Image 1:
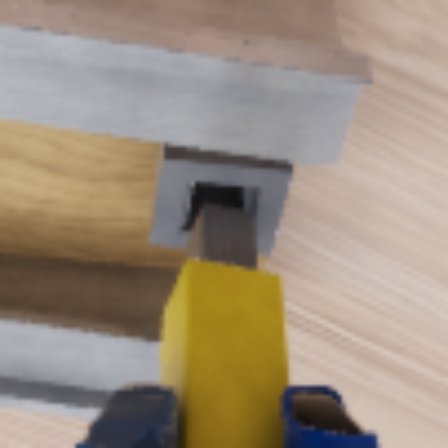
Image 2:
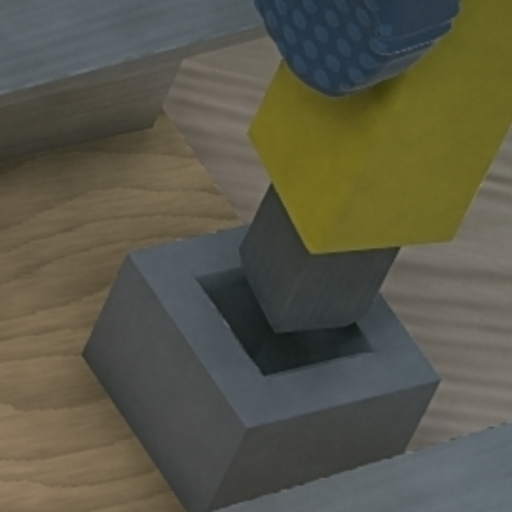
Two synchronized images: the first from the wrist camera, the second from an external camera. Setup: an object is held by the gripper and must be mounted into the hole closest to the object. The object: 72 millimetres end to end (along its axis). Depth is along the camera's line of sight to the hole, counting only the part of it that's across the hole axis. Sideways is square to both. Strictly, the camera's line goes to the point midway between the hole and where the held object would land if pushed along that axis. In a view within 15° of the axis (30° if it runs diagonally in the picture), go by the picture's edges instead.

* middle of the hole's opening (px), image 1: (219, 210)
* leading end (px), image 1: (220, 220)
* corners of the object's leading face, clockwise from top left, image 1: (203, 199), (251, 208), (236, 240), (189, 232)
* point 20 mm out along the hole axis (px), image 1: (220, 286)
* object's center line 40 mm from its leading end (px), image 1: (223, 390)
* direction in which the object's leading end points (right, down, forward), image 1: [-0.02, -0.59, 0.81]
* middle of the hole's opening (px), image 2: (284, 315)
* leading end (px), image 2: (294, 299)
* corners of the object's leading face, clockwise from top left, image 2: (235, 268), (316, 261), (353, 330), (271, 338)
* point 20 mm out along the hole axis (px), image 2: (341, 197)
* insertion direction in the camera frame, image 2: [-0.28, 0.64, 0.72]
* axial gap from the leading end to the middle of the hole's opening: 2.8 mm
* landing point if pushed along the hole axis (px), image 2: (286, 315)
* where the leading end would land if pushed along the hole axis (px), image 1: (220, 210)
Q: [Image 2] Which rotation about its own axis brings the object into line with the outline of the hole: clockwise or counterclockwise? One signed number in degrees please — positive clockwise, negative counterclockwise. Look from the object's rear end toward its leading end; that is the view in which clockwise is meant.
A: -8
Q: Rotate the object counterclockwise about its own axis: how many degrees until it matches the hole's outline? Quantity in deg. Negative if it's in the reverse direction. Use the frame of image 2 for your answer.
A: +8
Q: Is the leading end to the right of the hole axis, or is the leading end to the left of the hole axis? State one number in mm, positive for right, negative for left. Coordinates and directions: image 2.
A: +0.2
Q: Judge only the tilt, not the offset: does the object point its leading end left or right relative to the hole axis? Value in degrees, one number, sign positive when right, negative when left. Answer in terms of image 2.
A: 0
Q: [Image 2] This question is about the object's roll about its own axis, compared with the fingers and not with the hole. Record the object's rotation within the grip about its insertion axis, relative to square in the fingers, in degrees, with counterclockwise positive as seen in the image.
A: -14°
